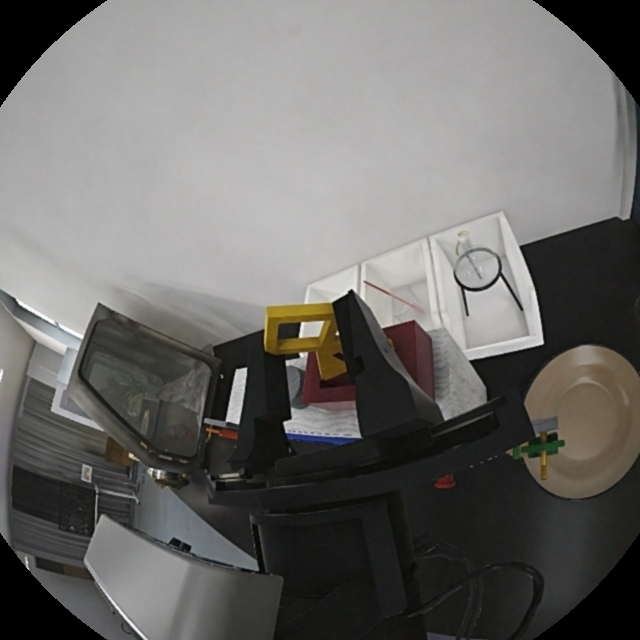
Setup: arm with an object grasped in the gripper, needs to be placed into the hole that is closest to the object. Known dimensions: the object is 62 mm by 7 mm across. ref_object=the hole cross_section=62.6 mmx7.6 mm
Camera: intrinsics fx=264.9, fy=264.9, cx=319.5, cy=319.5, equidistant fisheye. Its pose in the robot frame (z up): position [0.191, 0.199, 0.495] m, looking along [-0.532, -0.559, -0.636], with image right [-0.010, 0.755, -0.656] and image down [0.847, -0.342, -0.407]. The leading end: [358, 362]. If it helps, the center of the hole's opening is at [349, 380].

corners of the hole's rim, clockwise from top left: [319, 380], [385, 371], [384, 381], [319, 388]
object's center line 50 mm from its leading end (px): [322, 342]
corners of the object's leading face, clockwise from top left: [324, 372], [392, 341], [395, 349], [326, 380]
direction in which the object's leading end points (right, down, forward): [0.55, 0.36, 0.75]
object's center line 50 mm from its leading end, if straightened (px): [314, 338]
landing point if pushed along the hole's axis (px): [361, 363]
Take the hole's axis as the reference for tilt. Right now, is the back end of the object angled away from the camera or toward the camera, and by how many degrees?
Toward the camera, 9.4 degrees
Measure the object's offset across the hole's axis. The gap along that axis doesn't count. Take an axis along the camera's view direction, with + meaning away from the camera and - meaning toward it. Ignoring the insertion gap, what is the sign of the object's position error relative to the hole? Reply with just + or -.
-
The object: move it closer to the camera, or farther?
Farther
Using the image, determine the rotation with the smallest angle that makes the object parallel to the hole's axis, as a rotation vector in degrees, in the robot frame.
[7, -6, 0]
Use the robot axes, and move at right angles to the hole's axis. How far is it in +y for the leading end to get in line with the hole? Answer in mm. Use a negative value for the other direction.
-11.9
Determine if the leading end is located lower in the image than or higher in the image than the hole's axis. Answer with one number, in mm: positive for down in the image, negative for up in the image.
-16.0
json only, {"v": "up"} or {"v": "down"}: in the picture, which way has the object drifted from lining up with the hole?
{"v": "up"}
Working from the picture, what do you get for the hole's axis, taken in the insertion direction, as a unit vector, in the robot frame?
[0.00, 0.00, -1.00]
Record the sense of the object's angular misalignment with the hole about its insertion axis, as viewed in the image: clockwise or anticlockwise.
anticlockwise
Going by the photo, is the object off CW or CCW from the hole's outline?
It's off 17.3° CCW.
